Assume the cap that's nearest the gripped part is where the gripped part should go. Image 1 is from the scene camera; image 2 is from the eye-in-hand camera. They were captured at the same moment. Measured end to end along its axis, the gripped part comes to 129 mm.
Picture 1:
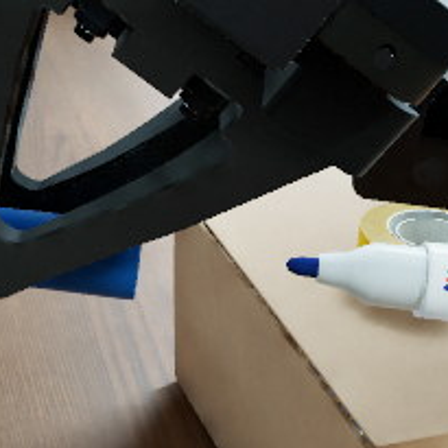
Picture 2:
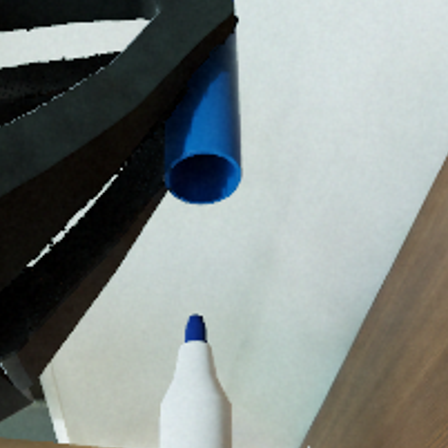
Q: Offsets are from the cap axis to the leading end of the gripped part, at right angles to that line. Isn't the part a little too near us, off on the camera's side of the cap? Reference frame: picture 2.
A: Yes
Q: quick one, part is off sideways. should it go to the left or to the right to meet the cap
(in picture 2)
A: to the right
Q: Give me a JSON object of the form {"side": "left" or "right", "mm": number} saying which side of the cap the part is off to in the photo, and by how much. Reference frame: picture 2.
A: {"side": "left", "mm": 1.8}
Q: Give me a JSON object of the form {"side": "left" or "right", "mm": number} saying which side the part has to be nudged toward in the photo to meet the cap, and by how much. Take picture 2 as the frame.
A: {"side": "right", "mm": 1.8}
